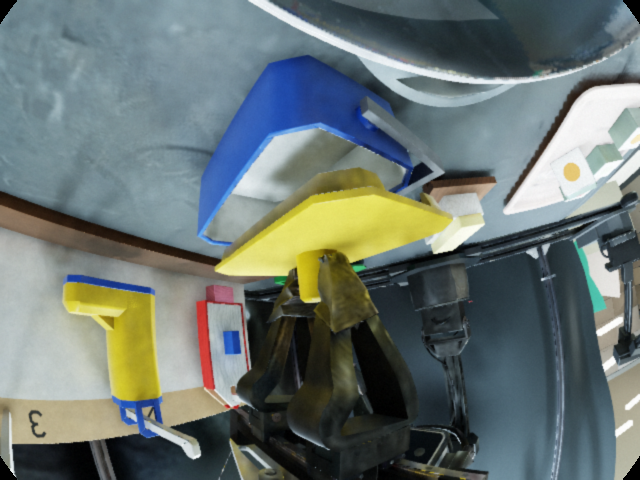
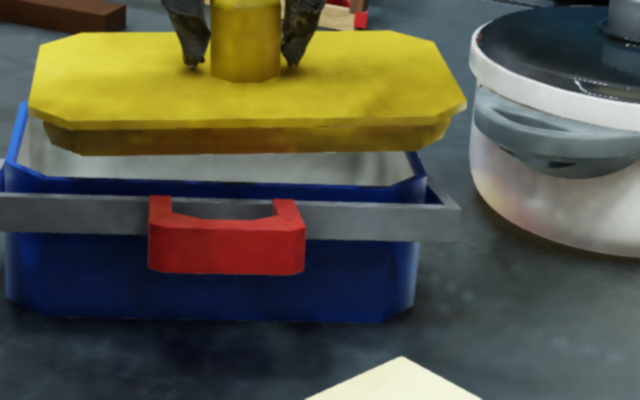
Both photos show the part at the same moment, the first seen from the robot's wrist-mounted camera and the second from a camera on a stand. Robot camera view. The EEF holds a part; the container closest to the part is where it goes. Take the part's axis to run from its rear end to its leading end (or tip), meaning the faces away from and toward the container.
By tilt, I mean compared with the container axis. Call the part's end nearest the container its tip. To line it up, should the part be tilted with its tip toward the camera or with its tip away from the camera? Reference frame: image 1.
Tilt it 3° with its tip away from the camera.
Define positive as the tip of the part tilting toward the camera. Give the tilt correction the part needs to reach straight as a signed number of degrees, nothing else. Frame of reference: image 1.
-3
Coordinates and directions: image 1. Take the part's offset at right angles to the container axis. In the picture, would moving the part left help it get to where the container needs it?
Yes
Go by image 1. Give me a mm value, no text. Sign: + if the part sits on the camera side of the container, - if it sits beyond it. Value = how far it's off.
0.9
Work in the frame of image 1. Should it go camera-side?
No.
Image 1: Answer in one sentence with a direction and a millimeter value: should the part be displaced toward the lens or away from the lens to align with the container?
It should be displaced 0.9 mm away from the lens.
